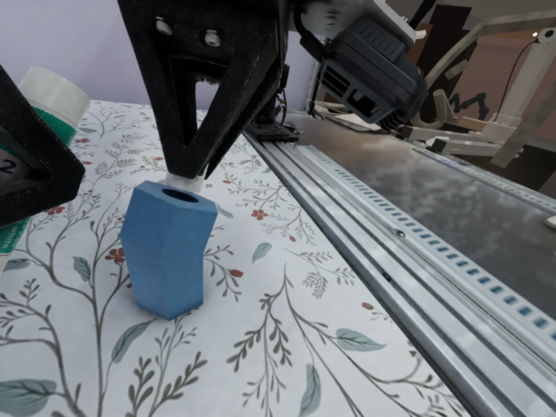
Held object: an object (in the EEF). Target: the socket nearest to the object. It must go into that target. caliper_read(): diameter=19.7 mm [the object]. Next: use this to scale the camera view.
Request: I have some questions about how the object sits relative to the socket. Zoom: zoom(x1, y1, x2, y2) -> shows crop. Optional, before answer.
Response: zoom(130, 140, 230, 240)
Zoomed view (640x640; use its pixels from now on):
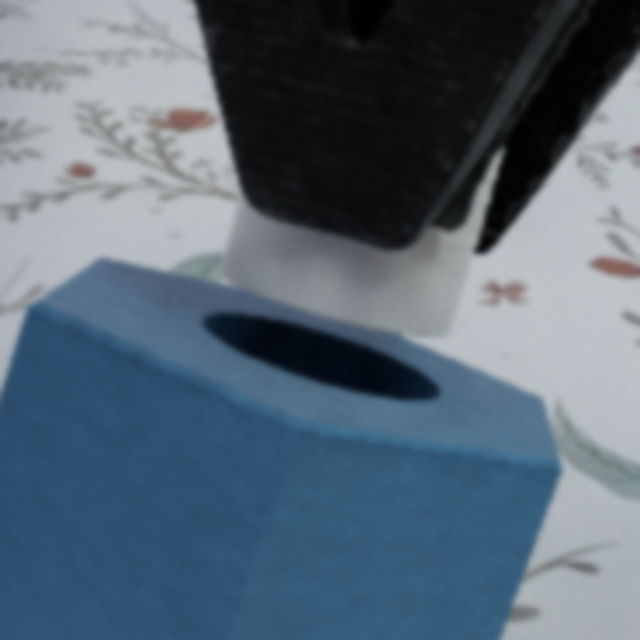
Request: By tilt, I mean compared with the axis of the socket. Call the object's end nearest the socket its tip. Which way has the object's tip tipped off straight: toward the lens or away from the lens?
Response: Toward the lens, by 2°.
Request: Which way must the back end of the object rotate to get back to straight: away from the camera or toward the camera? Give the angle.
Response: Toward the camera, 2°
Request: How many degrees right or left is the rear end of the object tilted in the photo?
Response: 3° left.
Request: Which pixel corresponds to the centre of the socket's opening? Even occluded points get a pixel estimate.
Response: (325, 356)
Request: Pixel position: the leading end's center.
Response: (338, 303)
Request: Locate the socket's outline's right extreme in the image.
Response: (440, 392)
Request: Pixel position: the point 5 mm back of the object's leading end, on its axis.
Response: (353, 249)
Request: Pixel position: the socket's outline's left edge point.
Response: (203, 318)
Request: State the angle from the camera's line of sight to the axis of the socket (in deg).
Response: 78°
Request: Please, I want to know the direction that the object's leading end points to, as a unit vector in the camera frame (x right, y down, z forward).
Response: [-0.31, 0.94, 0.12]
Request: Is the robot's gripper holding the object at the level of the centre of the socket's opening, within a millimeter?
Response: no
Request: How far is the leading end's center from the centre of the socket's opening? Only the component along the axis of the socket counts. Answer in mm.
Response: 4.9 mm
